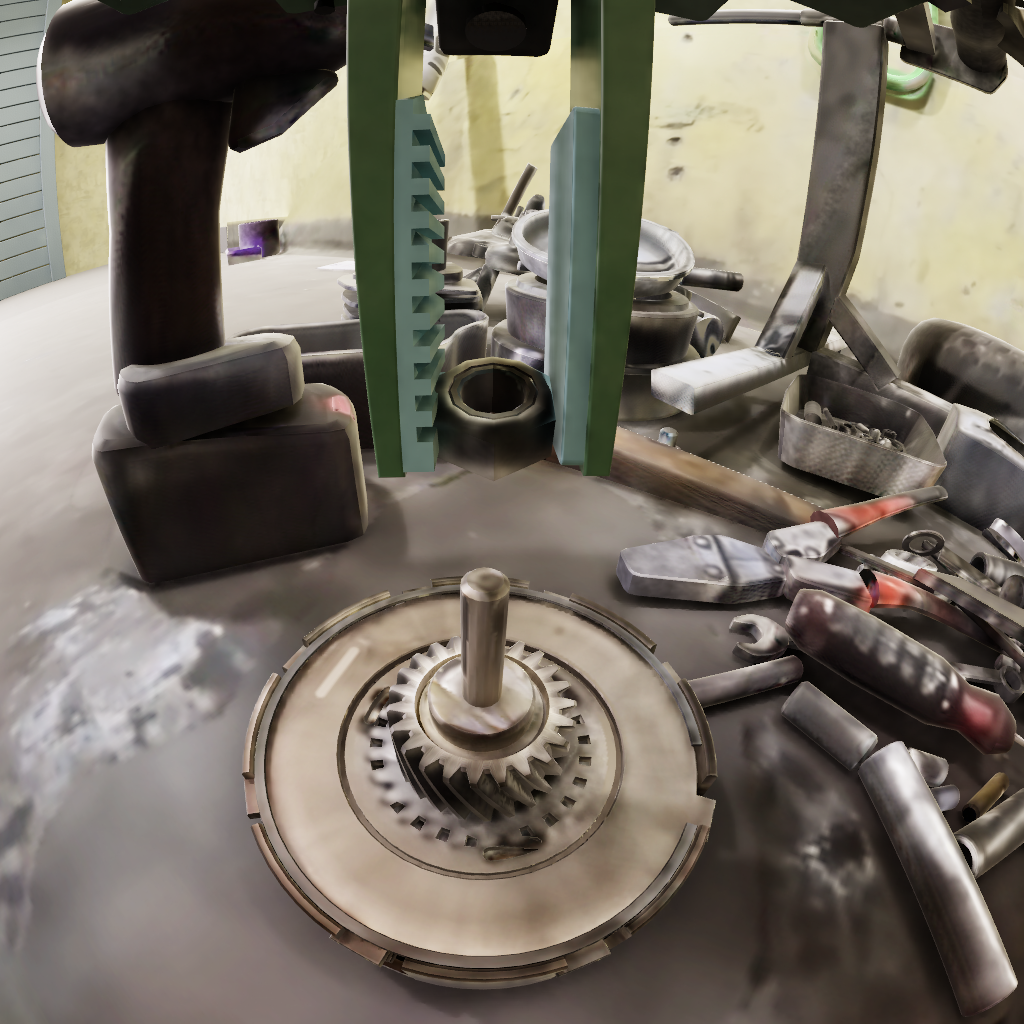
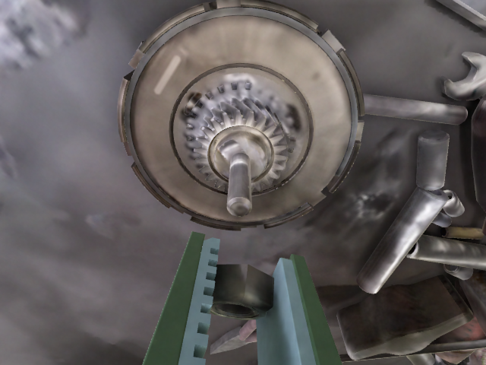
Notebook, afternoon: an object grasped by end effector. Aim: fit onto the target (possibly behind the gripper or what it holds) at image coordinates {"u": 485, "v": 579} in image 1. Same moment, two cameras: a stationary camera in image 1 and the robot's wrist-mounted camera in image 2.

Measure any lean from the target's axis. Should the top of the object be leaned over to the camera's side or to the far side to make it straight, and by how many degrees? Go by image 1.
To the far side, 18 degrees.
